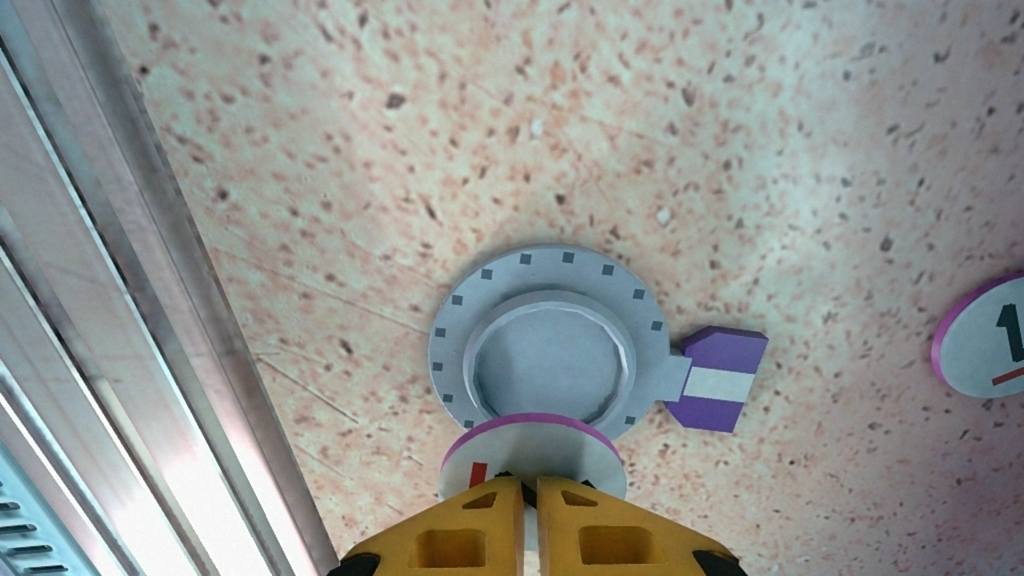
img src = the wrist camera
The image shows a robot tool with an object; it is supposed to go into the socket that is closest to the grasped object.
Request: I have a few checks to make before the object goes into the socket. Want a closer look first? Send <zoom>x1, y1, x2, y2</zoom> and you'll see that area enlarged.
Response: <zoom>360, 196, 740, 576</zoom>
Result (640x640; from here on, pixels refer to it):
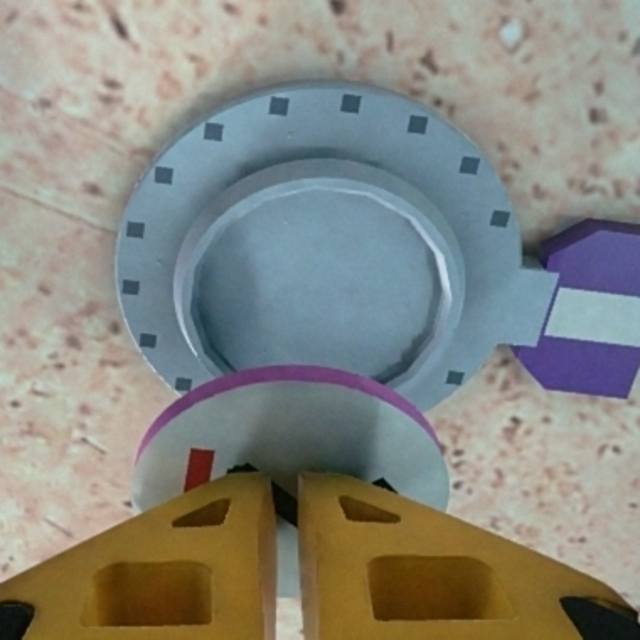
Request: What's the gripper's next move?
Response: Swing the object's rear end 6.0° to the near side, pivoting on its leading end. Shift the object 6.5 mm right and 6.0 mm to the near side. Then slide it straight in.
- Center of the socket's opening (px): x=320, y=305
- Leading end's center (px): x=288, y=479
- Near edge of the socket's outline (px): x=312, y=188
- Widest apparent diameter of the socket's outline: 255 px
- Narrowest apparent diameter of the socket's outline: 215 px
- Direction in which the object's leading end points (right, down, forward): [0.00, -0.45, 0.89]
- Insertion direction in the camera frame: [0.02, -0.35, 0.93]
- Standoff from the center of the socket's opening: 30.8 mm
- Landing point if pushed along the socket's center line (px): x=283, y=338
